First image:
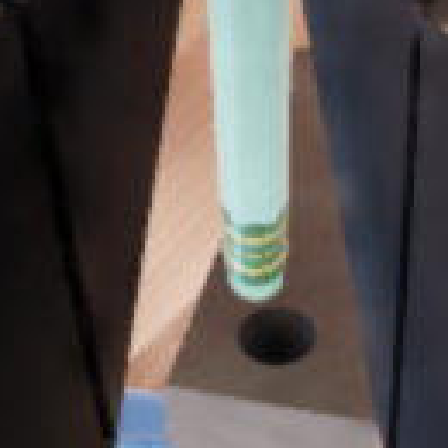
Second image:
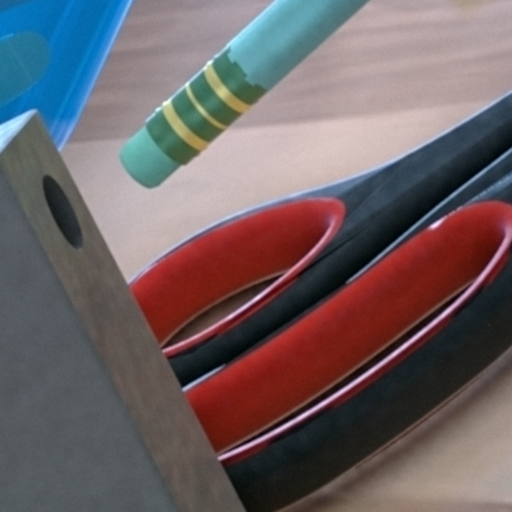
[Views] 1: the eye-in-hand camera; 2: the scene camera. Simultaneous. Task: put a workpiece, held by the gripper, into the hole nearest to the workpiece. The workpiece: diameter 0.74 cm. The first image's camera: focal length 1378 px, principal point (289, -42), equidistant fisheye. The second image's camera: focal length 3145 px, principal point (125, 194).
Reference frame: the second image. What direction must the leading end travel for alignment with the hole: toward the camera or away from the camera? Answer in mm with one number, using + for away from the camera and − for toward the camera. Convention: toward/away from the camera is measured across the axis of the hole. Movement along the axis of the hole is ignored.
-2
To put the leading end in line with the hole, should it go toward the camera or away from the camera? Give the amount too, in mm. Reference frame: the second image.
Toward, 2 mm
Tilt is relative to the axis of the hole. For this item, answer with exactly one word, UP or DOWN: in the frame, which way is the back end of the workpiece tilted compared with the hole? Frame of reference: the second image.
UP
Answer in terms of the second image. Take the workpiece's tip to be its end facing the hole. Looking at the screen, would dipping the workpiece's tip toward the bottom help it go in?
No
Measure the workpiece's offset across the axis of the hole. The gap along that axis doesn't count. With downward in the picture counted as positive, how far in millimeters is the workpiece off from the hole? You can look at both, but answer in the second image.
-1 mm
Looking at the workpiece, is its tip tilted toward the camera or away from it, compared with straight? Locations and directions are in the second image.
away
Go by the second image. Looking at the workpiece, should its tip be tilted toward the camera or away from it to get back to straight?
toward
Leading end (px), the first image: (255, 280)
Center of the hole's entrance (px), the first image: (276, 335)
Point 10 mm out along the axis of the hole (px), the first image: (276, 279)
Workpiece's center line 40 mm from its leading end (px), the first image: (251, 84)
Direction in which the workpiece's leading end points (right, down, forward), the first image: [-0.01, 0.66, 0.75]
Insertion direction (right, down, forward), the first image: [-0.01, 0.85, 0.52]
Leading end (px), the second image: (134, 171)
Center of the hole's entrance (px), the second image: (62, 212)
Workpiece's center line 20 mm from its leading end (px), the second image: (254, 63)
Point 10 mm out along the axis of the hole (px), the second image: (136, 177)
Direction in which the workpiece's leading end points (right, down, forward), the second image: [-0.70, 0.63, 0.34]
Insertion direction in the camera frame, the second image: [-0.88, 0.41, 0.25]
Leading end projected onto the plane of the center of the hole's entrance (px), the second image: (65, 204)
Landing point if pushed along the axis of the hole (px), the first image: (256, 334)
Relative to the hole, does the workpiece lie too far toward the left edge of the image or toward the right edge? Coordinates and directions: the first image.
It lies too far toward the left edge.
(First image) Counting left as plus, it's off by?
2 mm
